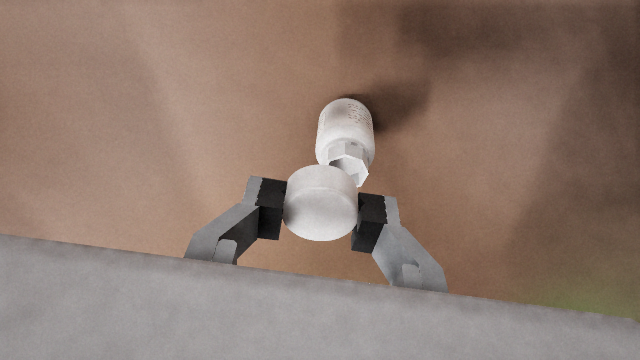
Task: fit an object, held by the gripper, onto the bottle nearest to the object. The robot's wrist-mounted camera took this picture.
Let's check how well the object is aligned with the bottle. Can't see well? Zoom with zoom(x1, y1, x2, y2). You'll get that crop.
zoom(200, 60, 410, 270)
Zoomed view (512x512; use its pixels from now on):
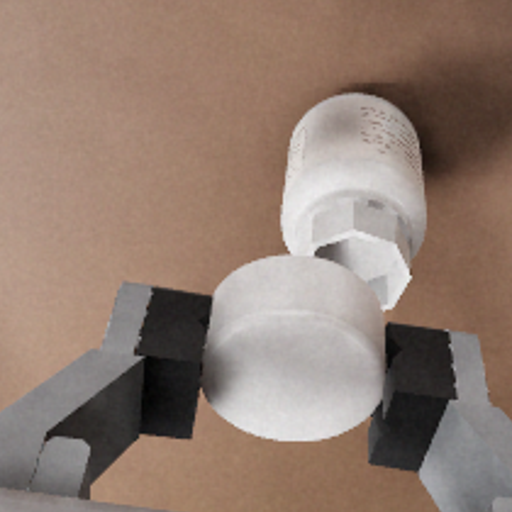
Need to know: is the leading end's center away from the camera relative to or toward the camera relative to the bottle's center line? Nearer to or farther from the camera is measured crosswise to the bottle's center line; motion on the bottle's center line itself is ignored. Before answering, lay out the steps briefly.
Leading end at (295, 321), bottle at (353, 277)
Gap along the axis ≈ 34.7 mm
Pushed straight on, it lands at (305, 205)
Its miss has a component of 69.3 px toward the camera
Scale that way ≈ 3.92 px/mm
Offset = 69.3 / 3.92 = 17.7 mm
=> Toward
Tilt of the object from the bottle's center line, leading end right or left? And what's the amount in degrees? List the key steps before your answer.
Leading end at (295, 321)
10 mm back along its center line: (292, 365)
If it were straight, that would be at (292, 363)
The difference has a component of 0.6 px right
At about 6.28 px/mm, that's 0.6 / 6.28 = 0.1 mm
Its rear end leans asin(0.1 / 10) = 1° that way, so its leading end points left
=> Left, 1 deg
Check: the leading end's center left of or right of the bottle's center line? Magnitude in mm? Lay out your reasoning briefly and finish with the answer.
Leading end at (295, 321), bottle at (353, 277)
Gap along the axis ≈ 34.7 mm
Pushed straight on, it lands at (305, 205)
Its miss has a component of 50.6 px left
Scale that way ≈ 4.87 px/mm
Offset = 50.6 / 4.87 = 10.4 mm
=> Left, 10.4 mm
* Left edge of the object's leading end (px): (208, 318)
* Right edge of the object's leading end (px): (384, 325)
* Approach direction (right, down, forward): [0.06, -0.64, 0.77]
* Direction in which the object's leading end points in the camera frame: [0.05, -0.66, 0.75]
